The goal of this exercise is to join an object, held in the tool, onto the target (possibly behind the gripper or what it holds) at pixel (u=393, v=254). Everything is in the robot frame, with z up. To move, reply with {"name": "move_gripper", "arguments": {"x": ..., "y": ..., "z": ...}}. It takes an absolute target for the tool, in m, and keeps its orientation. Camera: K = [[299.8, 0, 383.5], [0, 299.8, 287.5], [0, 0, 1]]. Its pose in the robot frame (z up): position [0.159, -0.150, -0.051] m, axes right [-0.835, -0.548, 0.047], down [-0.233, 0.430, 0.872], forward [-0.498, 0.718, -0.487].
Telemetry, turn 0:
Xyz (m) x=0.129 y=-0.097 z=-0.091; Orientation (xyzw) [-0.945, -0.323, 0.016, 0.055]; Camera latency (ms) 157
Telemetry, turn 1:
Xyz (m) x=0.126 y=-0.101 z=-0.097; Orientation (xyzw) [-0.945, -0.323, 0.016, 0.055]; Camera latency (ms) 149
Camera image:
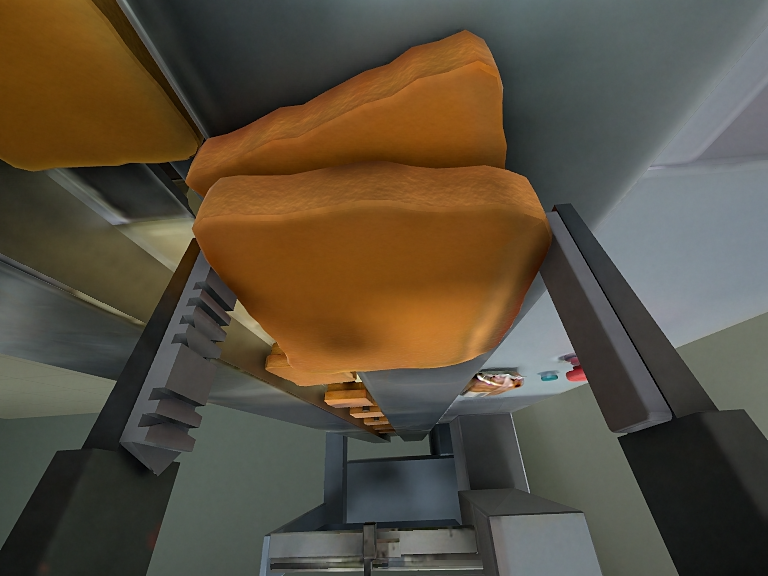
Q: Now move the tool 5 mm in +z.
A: {"name": "move_gripper", "arguments": {"x": 0.126, "y": -0.101, "z": -0.092}}

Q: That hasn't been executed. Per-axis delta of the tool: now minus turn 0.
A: x=-0.003 y=-0.004 z=-0.006

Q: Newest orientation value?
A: [-0.945, -0.323, 0.016, 0.055]

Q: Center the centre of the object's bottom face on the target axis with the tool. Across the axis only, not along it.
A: {"name": "move_gripper", "arguments": {"x": 0.129, "y": -0.111, "z": -0.097}}
